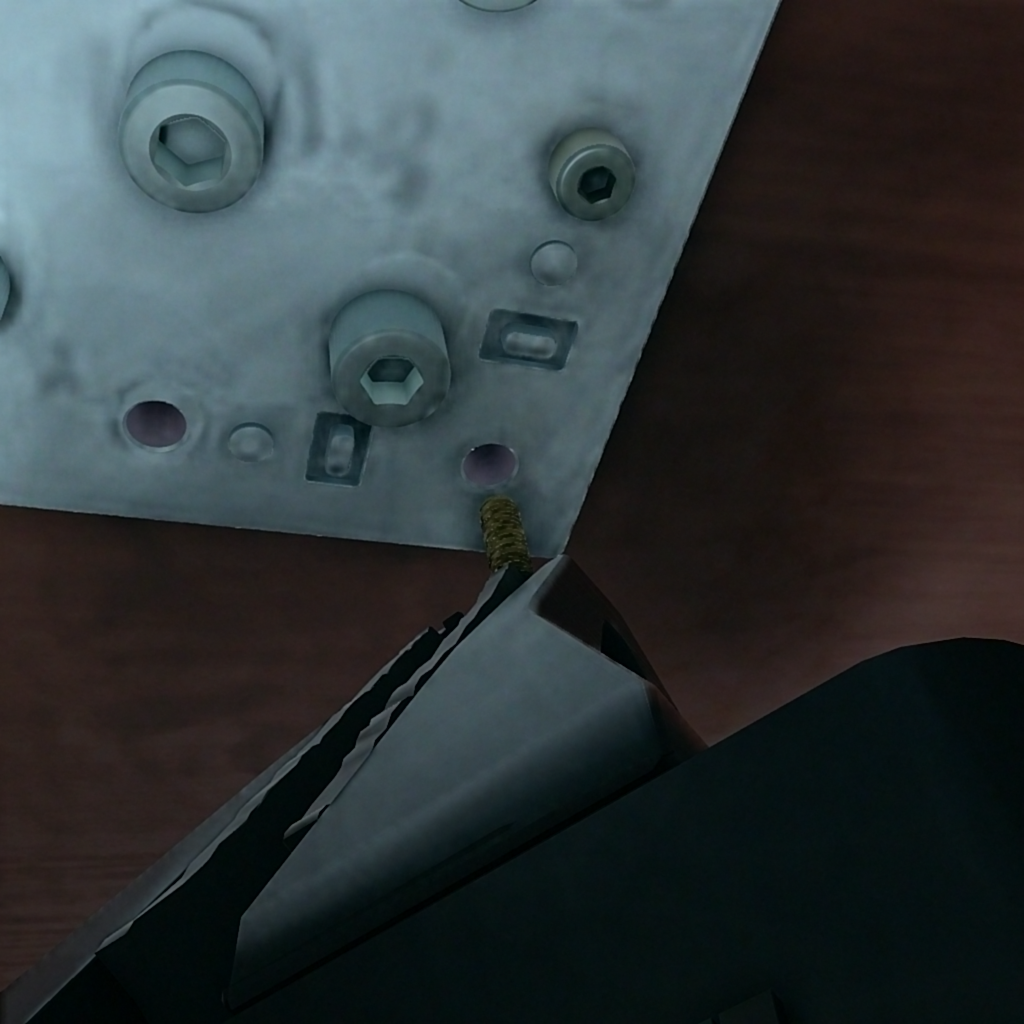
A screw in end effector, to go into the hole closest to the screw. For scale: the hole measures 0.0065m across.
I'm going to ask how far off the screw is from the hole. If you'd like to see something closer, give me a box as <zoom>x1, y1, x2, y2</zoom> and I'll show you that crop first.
<zoom>390, 420, 570, 600</zoom>
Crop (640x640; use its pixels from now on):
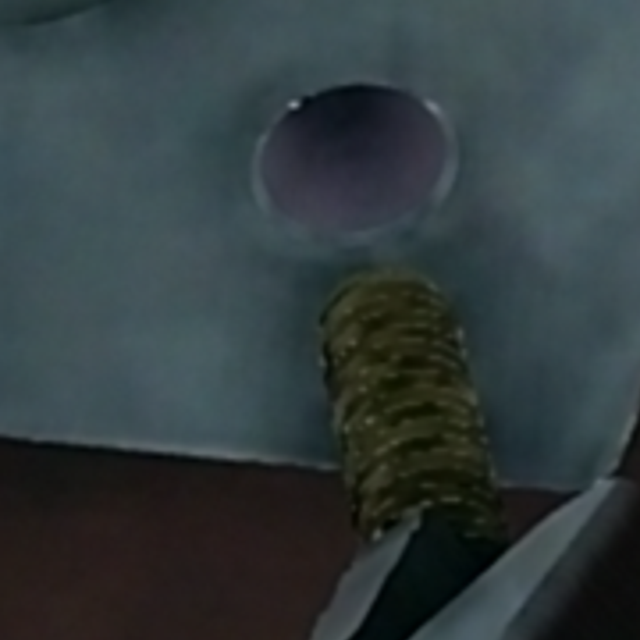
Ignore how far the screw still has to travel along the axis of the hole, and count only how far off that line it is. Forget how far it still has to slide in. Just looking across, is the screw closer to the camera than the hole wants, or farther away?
farther away
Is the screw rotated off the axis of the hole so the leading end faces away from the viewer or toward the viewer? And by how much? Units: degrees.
Away, 1°
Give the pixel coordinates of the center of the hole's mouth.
(355, 165)
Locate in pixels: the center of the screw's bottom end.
(383, 305)
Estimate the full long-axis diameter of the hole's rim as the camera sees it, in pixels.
188 px
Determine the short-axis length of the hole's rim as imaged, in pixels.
147 px
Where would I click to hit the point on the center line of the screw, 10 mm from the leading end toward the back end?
(425, 498)
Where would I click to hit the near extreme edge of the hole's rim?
(338, 91)
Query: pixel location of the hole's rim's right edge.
(448, 143)
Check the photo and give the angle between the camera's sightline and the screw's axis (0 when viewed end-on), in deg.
40°
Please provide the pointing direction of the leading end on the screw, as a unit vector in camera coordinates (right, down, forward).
[-0.15, -0.63, 0.76]
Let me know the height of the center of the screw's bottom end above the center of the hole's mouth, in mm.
3.0 mm
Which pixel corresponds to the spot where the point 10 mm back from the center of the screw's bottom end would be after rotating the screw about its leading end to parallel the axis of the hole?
(428, 501)
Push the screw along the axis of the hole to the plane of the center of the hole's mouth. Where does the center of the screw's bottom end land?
(371, 251)
